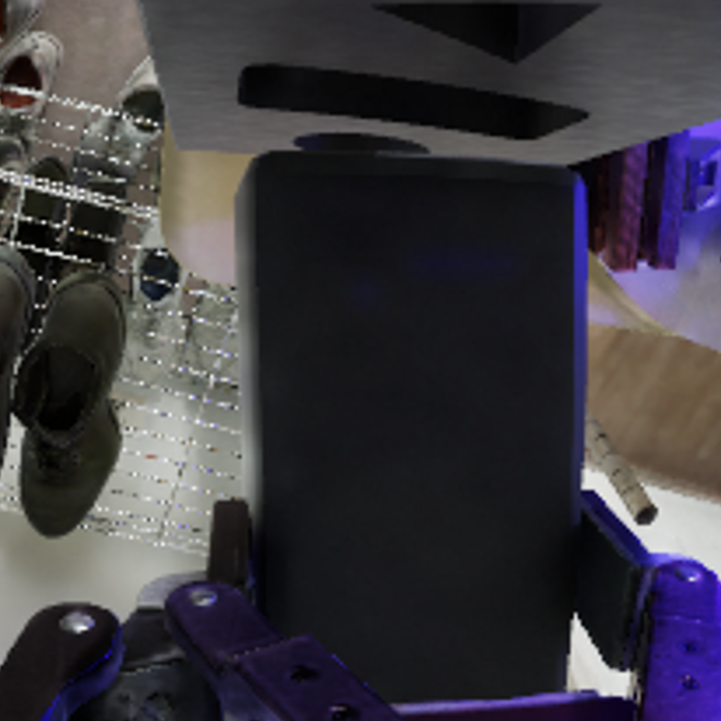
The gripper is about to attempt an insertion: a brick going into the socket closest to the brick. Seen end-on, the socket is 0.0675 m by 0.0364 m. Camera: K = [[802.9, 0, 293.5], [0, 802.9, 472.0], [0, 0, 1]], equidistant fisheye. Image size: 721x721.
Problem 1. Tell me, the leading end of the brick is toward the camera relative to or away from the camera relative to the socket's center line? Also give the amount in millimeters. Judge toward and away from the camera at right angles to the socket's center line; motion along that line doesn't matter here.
Unclear from this view: probably between 10.0 mm toward and 3.0 mm away. I'd look again from closer, or from another side.
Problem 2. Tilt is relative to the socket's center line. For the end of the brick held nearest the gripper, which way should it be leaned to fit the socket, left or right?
left
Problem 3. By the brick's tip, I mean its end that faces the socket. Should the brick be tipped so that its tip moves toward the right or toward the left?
Its tip should move toward the right.
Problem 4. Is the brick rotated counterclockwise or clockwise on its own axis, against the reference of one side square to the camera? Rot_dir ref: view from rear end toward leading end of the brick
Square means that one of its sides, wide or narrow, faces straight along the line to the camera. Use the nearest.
Clockwise
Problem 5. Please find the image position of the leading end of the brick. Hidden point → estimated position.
[405, 164]
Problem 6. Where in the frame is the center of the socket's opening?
[407, 103]
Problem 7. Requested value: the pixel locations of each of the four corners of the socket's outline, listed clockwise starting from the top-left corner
[241, 61], [600, 113], [530, 142], [235, 107]
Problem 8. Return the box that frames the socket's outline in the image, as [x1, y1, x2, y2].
[235, 61, 600, 142]
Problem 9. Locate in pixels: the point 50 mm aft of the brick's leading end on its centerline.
[409, 417]
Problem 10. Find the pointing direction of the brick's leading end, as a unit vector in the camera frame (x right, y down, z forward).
[-0.02, -0.98, -0.20]
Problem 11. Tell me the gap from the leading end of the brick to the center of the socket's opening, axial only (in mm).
13.4 mm
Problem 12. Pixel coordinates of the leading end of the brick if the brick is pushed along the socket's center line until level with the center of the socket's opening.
[409, 100]
